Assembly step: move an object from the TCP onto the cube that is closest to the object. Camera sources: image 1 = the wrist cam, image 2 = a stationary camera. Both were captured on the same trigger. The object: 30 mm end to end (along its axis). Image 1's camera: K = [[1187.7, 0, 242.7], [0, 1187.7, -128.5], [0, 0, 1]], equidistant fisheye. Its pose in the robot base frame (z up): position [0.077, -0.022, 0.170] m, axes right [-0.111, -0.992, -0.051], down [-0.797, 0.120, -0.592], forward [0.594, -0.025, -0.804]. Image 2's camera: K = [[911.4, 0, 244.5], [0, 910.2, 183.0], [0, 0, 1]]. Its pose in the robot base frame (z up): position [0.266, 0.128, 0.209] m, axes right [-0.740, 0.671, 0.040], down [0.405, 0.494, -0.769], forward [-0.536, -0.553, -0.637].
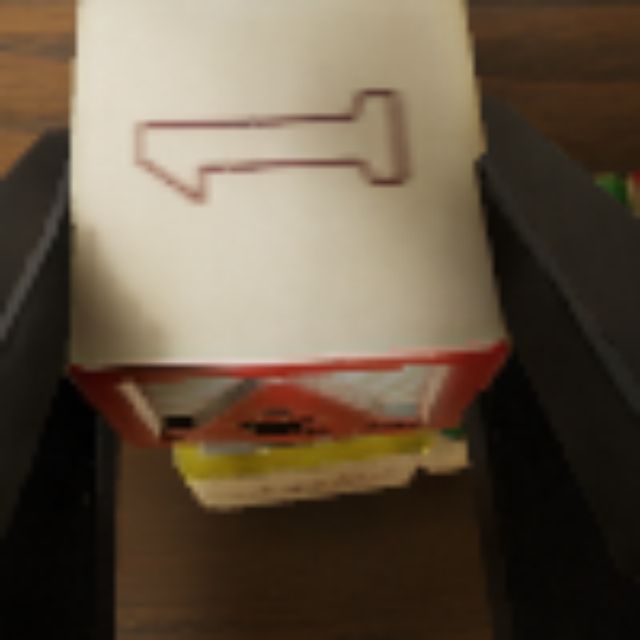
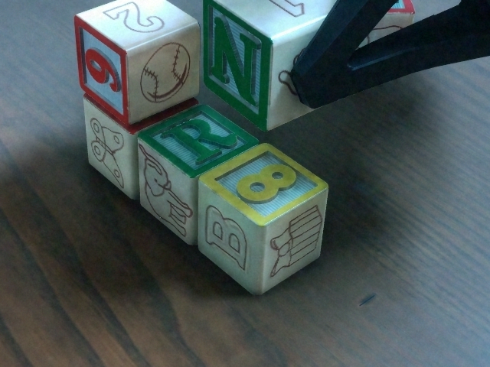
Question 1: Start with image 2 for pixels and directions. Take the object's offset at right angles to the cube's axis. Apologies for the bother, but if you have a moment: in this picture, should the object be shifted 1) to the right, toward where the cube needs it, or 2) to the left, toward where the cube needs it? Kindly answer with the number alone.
2
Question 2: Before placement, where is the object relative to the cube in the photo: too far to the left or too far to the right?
It's too far to the right.
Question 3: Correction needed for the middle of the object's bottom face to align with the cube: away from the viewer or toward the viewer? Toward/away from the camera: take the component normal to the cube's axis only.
Toward
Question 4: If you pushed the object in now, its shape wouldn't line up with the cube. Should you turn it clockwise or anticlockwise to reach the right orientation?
Turn it anticlockwise.
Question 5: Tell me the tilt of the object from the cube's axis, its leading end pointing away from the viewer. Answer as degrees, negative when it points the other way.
+1
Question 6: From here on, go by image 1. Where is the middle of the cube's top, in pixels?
(292, 348)
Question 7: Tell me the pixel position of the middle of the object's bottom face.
(285, 285)
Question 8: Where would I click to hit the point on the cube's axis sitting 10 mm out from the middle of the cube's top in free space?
(291, 328)
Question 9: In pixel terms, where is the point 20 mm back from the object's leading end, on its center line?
(281, 208)
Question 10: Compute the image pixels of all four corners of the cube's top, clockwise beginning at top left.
(153, 244), (398, 213), (440, 453), (176, 487)
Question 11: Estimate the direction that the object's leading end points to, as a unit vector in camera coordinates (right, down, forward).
[0.05, 0.61, 0.79]
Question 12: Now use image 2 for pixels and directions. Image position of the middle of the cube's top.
(263, 181)
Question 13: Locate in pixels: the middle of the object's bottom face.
(274, 91)
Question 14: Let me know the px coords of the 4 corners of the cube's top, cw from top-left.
(194, 177), (266, 139), (333, 185), (261, 228)
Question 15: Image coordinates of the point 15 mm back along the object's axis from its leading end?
(277, 47)
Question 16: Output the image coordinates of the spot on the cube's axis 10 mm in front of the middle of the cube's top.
(265, 156)
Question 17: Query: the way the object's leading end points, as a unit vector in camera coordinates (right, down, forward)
[-0.03, 0.76, 0.64]
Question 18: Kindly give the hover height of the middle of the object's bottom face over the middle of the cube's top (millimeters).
32.8 mm
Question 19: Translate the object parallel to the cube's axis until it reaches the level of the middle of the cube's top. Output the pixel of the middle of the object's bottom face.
(268, 179)
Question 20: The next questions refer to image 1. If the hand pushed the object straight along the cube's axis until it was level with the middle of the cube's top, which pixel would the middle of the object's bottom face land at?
(290, 362)
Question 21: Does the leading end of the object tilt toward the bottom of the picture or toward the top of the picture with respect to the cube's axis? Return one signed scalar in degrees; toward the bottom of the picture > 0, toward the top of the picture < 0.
+1
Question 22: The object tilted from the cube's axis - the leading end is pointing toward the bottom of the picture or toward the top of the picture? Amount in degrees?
Down, 1°
